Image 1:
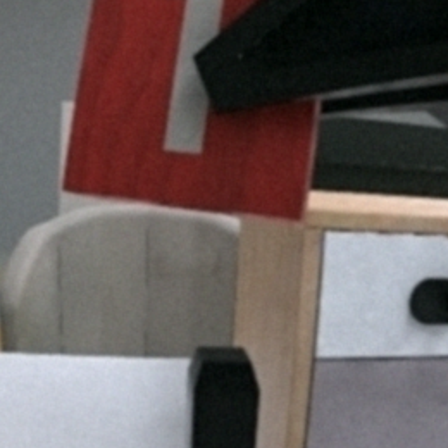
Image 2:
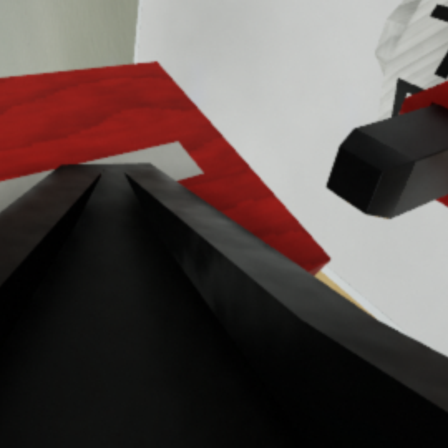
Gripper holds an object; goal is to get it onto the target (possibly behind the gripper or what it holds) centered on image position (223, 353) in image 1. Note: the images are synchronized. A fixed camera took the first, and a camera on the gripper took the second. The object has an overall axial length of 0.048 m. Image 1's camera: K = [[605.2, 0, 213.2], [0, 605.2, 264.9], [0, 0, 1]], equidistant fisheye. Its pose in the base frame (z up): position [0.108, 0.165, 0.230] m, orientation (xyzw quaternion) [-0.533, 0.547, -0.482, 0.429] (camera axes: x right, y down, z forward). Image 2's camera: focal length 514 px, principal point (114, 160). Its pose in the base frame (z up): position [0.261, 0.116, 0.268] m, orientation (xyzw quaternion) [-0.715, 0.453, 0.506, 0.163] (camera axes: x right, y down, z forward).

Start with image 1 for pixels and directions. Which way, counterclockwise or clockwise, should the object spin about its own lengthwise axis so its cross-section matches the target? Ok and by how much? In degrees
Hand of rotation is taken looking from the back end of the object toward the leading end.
13 degrees counterclockwise

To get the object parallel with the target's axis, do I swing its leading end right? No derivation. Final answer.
yes

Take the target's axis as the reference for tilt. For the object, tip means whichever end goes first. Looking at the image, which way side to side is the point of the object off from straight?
Left

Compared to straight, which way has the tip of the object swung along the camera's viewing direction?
Toward the camera

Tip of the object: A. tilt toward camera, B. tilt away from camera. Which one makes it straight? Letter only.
B

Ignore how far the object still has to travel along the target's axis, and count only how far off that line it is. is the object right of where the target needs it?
no

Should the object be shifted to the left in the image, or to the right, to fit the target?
It should be shifted to the right.

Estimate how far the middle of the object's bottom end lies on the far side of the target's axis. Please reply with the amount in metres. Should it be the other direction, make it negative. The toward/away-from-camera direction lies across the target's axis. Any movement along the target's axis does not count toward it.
0.0004
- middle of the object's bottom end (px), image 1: (188, 208)
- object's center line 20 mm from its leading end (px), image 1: (203, 96)
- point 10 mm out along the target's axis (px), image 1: (225, 299)
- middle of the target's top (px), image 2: (352, 179)
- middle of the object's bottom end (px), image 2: (205, 188)
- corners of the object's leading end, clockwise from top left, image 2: (157, 60), (333, 258), (257, 328), (120, 142)
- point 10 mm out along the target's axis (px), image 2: (310, 194)
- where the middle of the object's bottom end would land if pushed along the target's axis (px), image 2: (320, 152)
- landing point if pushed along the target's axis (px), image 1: (182, 350)

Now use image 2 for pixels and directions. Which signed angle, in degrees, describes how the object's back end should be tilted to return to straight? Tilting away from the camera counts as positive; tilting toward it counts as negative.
+8°

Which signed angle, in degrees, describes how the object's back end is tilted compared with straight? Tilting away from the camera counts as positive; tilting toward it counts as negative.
-8°
